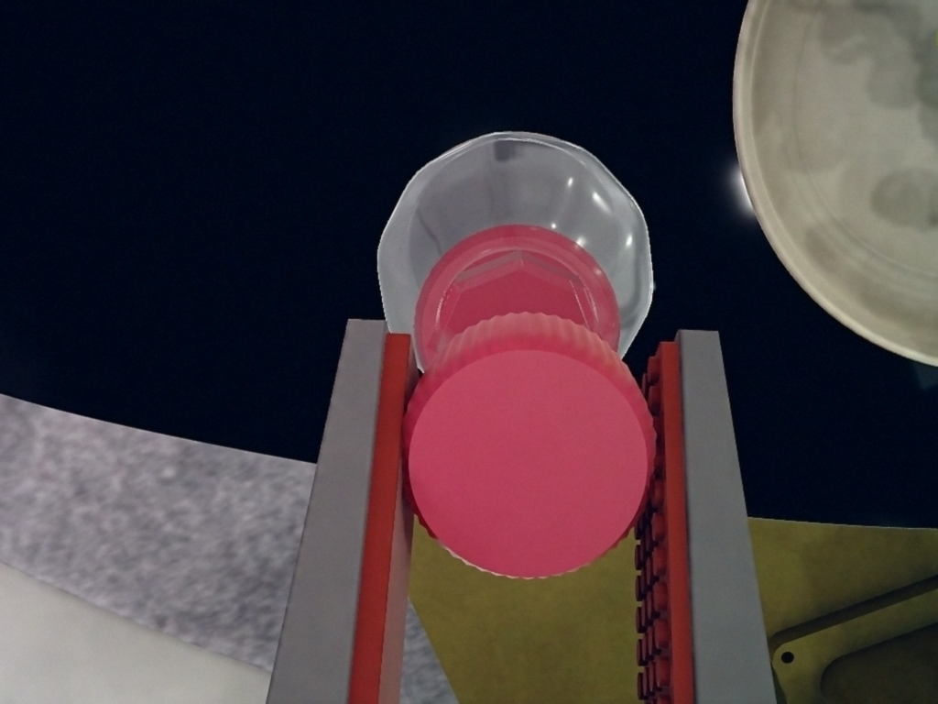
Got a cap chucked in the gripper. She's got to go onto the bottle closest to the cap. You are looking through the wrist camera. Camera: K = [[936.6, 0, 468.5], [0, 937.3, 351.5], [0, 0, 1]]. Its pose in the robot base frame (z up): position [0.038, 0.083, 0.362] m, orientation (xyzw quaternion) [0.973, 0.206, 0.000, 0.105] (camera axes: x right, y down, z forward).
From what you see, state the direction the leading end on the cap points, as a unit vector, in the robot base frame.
[0.01, 0.00, -1.00]
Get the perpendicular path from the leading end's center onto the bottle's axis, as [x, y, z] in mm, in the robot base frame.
[-4.4, 7.1, 0.0]
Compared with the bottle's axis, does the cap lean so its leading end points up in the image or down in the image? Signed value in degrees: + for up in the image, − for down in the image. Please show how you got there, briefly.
Leading end at (526,426)
10 mm back along its center line: (526,450)
If it were straight, that would be at (527,450)
The difference has a component of 0.0 px up in the image
At about 8.01 px/mm, that's 0.0 / 8.01 = 0.0 mm
Its rear end leans asin(0.0 / 10) = 0° that way
=> 0
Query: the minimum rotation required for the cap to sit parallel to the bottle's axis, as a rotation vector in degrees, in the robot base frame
[0, 1, 0]
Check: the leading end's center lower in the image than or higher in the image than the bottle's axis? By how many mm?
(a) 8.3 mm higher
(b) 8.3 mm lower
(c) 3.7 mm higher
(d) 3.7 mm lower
b
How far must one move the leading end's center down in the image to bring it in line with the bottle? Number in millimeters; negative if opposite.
-8.3
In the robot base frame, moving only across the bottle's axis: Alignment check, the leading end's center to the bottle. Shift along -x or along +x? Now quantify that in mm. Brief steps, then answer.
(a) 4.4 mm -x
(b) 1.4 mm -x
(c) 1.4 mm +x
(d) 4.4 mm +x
Move right ≈ -1.2 mm, along [0.92, 0.40, 0.00]
Move down in the image ≈ -8.3 mm, along [0.40, -0.92, 0.00]
x: -1.2 × 0.92 + -8.3 × 0.4 = -4.4 mm
=> a
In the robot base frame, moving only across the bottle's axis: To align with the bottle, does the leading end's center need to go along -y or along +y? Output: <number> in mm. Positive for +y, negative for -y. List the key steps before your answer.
Move right ≈ -1.2 mm, along [0.92, 0.40, 0.00]
Move down in the image ≈ -8.3 mm, along [0.40, -0.92, 0.00]
y: -1.2 × 0.4 + -8.3 × -0.92 = 7.2 mm
=> 7.2
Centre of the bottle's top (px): (517,349)
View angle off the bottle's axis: 12°
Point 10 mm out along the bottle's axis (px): (517,365)
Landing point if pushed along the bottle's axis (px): (525,408)
